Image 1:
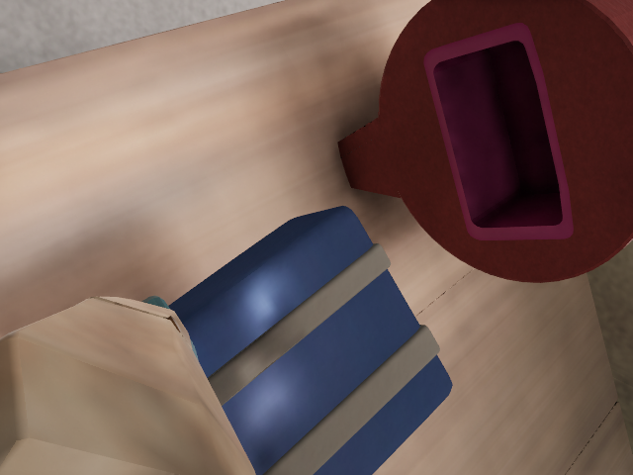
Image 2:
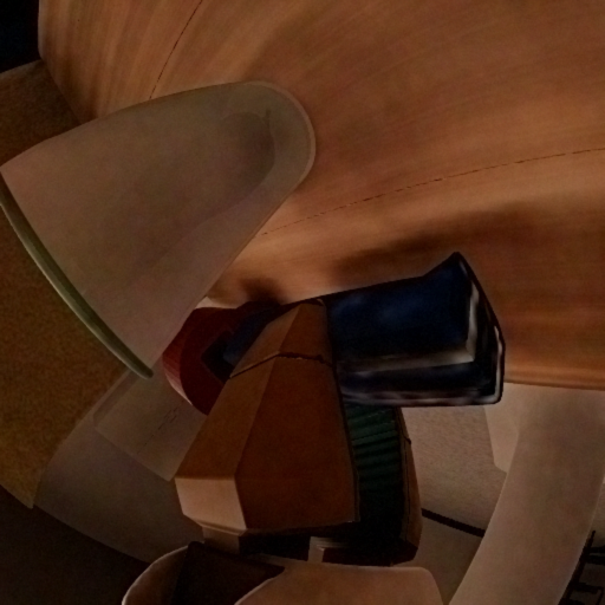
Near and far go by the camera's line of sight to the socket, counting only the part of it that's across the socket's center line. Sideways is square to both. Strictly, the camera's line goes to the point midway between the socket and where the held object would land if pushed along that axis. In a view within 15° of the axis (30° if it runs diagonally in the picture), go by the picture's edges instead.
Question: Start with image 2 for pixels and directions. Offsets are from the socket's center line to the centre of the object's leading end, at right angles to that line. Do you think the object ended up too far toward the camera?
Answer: Yes
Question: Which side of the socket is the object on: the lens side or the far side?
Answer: the lens side
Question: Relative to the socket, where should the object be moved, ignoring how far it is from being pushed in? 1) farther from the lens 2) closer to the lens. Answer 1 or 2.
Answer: 1
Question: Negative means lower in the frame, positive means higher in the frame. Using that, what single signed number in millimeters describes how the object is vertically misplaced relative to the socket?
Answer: +10.7 mm
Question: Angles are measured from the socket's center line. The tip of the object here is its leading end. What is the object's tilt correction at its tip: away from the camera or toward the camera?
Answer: The tip needs 6° toward the camera.
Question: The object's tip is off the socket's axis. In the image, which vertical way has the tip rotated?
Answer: Down
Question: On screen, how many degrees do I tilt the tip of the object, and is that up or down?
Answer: 12°, up
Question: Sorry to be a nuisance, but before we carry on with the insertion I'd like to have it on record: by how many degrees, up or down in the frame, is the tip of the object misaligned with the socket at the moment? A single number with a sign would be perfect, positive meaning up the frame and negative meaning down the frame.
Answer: -12°
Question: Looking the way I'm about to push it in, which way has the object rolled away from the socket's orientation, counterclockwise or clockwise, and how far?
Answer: Counterclockwise, 9°.
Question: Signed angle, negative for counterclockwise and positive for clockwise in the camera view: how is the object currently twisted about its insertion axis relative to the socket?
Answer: -9°
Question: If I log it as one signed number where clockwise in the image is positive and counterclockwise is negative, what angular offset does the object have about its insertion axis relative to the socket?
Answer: -9°
